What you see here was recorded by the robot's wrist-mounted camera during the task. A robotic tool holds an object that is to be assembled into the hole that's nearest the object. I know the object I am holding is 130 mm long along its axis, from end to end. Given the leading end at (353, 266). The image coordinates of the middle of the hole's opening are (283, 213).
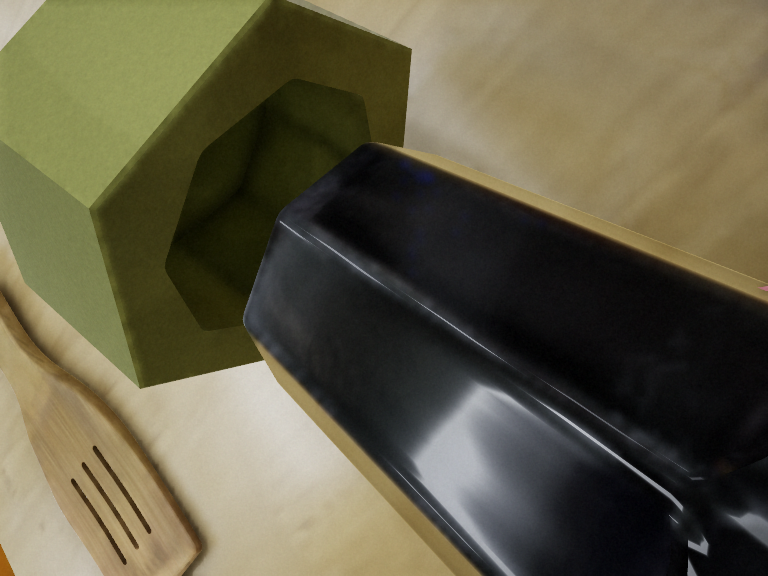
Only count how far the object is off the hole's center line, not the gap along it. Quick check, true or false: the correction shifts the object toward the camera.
False

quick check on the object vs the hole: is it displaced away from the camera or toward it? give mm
toward the camera, 5.7 mm

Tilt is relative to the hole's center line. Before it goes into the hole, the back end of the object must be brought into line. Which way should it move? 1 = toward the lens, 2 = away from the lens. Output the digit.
2
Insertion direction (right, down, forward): [-0.75, -0.49, 0.44]
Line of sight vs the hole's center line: 54°
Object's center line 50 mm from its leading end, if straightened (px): (575, 411)
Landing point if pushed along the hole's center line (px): (266, 209)
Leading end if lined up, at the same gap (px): (368, 268)
